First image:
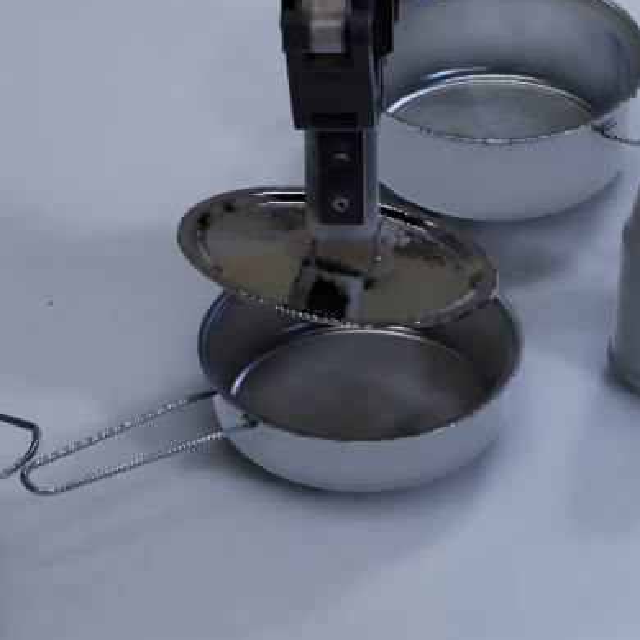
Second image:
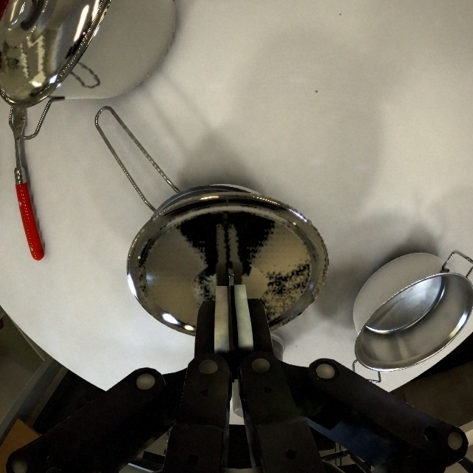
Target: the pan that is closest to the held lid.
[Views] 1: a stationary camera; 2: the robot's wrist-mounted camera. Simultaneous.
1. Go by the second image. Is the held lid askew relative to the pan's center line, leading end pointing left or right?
left
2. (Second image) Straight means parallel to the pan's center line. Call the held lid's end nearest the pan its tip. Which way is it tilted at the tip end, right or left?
left
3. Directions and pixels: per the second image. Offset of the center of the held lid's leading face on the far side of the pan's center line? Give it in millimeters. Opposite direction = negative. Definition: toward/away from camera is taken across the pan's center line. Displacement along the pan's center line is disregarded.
-10.0
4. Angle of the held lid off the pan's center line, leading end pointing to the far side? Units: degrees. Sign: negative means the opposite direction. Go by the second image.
-5.1
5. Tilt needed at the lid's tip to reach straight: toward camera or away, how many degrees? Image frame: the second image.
Away, 5.1°
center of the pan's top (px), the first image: [361, 341]
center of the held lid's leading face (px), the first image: [340, 258]
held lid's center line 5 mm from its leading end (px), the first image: [343, 243]
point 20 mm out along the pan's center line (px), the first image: [360, 288]
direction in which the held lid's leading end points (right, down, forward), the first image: [-0.19, 0.90, 0.39]
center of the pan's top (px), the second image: [219, 268]
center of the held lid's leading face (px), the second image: [235, 284]
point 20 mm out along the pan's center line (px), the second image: [211, 290]
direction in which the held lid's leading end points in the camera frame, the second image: [-0.07, -0.58, 0.81]
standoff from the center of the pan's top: 21.8 mm
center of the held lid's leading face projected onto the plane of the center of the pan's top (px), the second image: [241, 261]
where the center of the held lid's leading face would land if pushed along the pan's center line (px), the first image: [341, 315]
